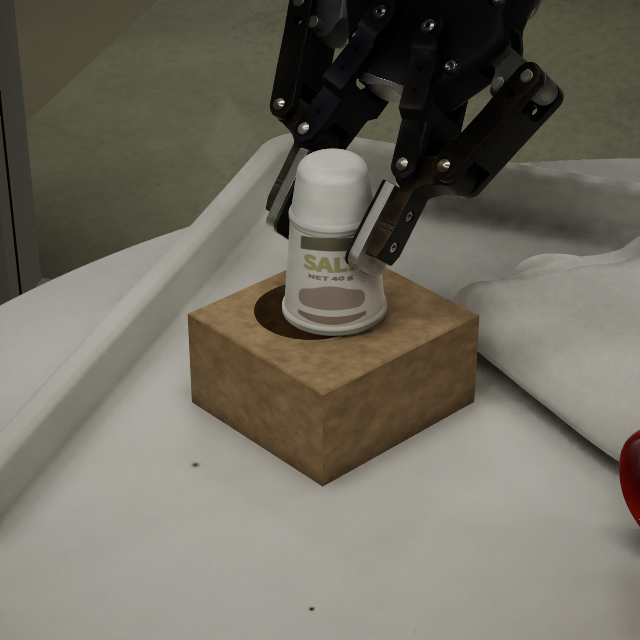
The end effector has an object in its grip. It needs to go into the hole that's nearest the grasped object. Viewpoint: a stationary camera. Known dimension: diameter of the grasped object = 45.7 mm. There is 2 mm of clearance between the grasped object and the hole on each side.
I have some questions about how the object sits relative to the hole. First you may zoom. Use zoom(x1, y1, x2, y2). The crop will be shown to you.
zoom(170, 30, 510, 370)
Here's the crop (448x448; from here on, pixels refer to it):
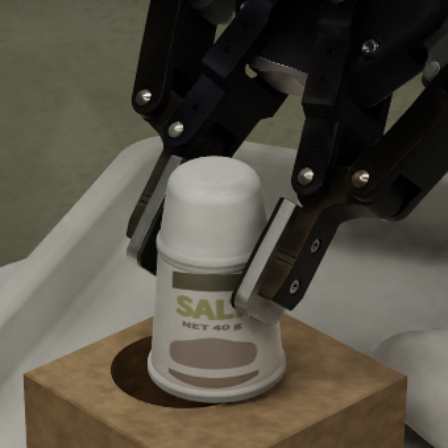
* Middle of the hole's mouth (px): (185, 368)
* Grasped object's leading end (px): (216, 366)
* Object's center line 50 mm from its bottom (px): (214, 232)
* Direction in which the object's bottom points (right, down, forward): [0.02, 0.85, 0.53]
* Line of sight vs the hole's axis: 59 degrees
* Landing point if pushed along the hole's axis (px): (216, 370)
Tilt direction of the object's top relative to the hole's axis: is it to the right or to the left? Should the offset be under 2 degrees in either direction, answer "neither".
neither
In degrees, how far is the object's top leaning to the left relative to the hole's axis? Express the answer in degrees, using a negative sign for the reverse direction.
1
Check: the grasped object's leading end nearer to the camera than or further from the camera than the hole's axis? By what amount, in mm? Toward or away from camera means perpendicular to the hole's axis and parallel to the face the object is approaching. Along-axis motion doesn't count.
Nearer, 0.9 mm
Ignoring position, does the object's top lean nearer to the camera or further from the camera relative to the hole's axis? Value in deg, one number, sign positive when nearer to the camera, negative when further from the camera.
1
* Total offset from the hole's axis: 10.3 mm
